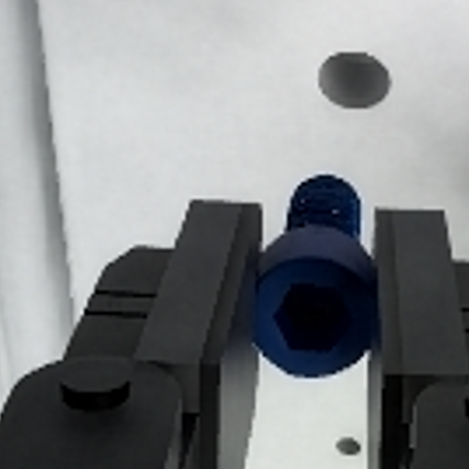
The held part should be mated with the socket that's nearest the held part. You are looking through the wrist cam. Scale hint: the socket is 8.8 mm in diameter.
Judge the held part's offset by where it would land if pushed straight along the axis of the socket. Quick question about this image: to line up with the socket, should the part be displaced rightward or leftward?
It should be displaced rightward.
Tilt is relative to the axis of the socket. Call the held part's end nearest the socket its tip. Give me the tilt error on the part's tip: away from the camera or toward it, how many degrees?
Away from the camera, 22°
